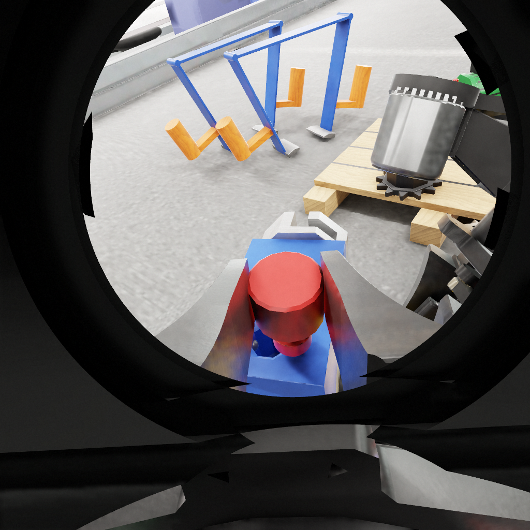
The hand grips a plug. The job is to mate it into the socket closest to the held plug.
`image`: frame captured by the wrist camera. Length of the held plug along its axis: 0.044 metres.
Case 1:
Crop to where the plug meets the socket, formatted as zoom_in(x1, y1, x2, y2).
zoom_in(200, 210, 380, 390)
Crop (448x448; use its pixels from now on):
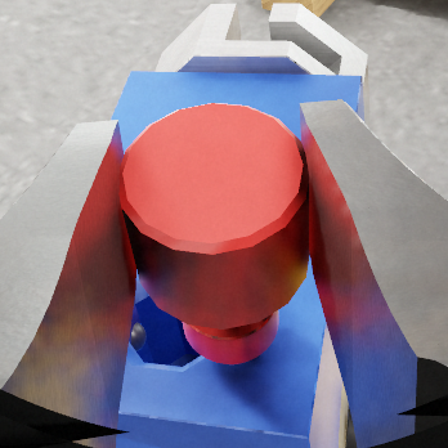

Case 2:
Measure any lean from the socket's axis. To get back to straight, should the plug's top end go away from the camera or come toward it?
Away

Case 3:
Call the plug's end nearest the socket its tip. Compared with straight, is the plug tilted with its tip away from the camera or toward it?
It's tilted with its tip away from the camera.

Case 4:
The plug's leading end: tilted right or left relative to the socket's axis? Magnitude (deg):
3° left

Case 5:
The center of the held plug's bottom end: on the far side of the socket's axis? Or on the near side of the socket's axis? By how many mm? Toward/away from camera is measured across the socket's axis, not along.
8.3 mm to the near side

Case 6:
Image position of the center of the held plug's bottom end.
(232, 332)

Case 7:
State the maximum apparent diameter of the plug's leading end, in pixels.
79

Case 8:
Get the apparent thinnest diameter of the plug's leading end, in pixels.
70

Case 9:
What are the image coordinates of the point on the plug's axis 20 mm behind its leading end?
(224, 267)

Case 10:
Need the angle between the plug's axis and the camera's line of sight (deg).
30

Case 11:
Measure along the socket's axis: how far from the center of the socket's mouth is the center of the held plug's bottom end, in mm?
2.1 mm

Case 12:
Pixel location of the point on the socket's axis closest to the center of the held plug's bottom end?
(170, 309)

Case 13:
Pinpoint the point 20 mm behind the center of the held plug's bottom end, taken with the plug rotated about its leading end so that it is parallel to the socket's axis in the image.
(214, 257)

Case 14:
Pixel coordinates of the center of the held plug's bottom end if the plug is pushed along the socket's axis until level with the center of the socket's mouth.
(233, 339)
